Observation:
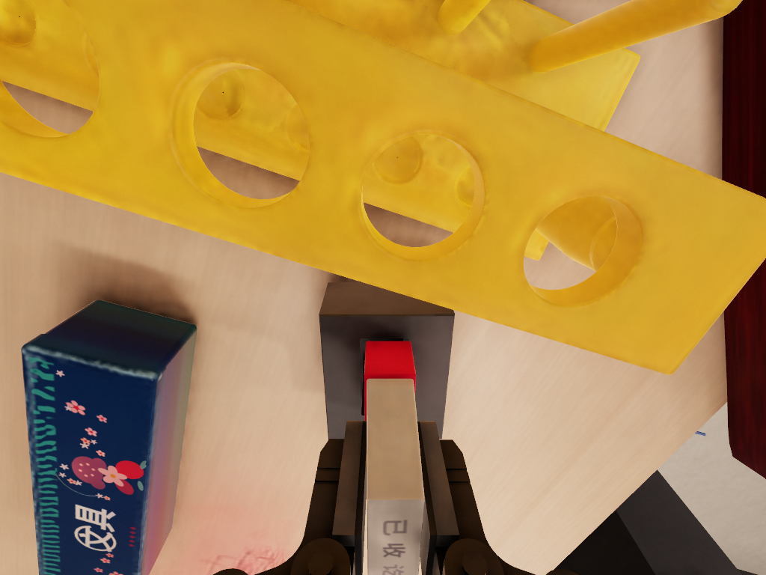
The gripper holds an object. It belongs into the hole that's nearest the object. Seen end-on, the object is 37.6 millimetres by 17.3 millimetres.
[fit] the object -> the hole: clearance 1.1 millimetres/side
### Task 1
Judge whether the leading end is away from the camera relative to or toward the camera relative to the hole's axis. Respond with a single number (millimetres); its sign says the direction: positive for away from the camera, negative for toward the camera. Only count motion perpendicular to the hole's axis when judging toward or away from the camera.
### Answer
-2
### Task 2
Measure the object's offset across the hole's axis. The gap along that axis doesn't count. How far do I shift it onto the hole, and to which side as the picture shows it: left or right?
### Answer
2 mm to the left
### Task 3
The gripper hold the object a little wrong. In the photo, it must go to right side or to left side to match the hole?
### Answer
Left side
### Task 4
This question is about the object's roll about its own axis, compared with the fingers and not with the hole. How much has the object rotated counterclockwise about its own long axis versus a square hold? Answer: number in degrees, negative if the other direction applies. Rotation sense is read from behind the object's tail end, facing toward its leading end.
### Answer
0.6
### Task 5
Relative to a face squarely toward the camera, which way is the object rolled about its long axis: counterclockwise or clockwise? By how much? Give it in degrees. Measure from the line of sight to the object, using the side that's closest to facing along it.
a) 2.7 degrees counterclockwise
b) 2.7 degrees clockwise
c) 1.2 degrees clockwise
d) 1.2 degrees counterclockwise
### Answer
b
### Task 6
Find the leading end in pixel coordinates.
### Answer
(387, 380)
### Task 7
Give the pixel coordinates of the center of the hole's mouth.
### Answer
(383, 379)
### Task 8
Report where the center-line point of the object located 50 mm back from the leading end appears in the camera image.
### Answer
(392, 493)
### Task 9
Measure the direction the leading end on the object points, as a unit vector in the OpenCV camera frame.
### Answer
[-0.01, -0.40, 0.92]
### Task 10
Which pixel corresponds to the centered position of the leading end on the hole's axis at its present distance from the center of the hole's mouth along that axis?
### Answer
(384, 385)
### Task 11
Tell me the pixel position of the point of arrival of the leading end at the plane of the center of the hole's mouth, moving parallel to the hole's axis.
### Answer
(387, 374)
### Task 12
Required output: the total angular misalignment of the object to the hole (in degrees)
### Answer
1.4 degrees
